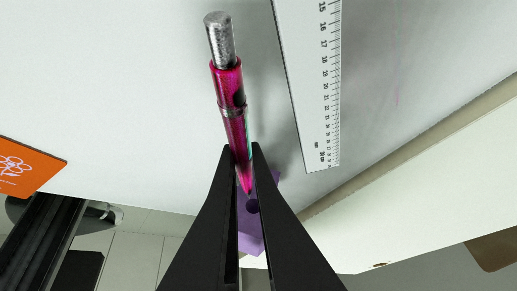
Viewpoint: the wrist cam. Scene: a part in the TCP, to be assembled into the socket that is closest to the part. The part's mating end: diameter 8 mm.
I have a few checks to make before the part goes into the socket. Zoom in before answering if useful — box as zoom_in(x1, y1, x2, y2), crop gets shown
zoom_in(190, 150, 290, 250)
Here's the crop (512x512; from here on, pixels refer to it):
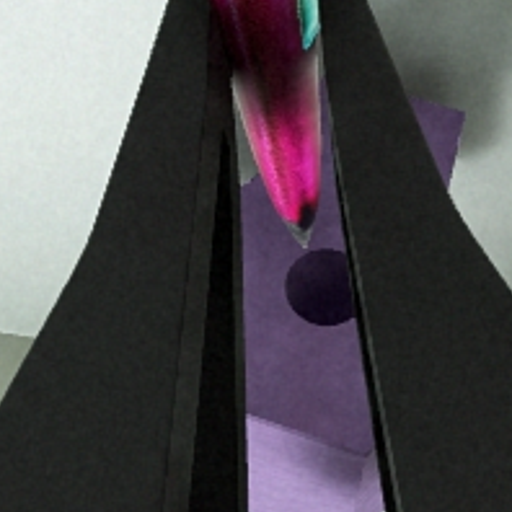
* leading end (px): (304, 244)
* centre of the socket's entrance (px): (326, 286)
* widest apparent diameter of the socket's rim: 83 px
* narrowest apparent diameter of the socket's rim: 77 px
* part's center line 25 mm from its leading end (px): (295, 191)
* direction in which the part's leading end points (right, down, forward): [0.02, 0.50, 0.86]
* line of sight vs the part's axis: 17 degrees
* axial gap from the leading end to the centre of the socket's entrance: 7.1 mm
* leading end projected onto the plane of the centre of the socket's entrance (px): (303, 265)
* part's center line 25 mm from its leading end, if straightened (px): (310, 160)
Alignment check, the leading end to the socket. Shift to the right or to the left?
right
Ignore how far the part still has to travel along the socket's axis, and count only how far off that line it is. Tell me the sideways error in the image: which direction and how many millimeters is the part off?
Left, 4.1 mm
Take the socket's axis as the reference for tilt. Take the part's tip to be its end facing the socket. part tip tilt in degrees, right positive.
4
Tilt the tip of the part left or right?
Left
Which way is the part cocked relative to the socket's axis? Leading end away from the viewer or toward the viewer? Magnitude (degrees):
away, 12 degrees
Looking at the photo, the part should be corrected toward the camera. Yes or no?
Yes
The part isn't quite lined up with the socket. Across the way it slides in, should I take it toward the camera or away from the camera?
toward
